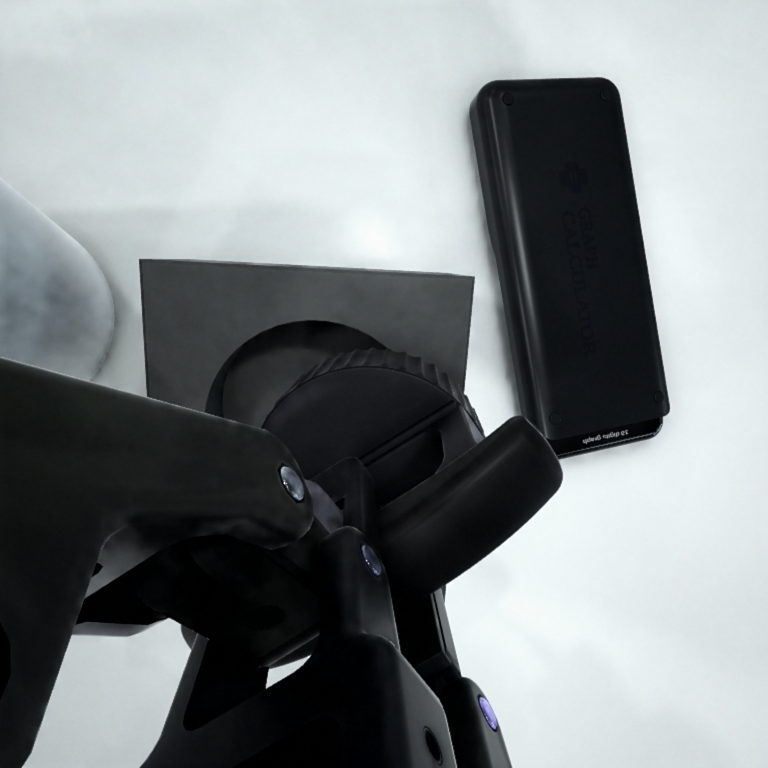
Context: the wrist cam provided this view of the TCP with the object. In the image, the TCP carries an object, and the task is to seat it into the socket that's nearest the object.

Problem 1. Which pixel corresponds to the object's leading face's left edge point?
(272, 442)
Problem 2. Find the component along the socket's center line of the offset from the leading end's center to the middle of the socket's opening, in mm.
8.8 mm
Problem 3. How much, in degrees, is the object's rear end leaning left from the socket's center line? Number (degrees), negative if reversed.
7
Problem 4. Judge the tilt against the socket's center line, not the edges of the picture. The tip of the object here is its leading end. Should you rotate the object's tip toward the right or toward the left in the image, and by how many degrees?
Toward the left, 7°
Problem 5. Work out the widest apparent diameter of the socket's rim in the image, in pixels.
218 px
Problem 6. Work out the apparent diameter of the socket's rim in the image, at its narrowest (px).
205 px
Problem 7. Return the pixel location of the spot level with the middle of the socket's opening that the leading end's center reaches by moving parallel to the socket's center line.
(375, 440)
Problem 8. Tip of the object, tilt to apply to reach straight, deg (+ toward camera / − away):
-4°
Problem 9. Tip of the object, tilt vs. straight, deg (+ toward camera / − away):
4°
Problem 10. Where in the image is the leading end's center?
(376, 449)
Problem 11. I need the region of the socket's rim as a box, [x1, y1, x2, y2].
[204, 320, 422, 526]
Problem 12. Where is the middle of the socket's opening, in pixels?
(315, 428)
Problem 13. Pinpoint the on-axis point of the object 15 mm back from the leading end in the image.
(372, 471)
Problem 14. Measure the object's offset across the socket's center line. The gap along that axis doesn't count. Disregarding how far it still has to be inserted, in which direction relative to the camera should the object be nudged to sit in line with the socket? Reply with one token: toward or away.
toward
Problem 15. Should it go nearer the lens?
Yes
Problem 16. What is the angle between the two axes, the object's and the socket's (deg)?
8°
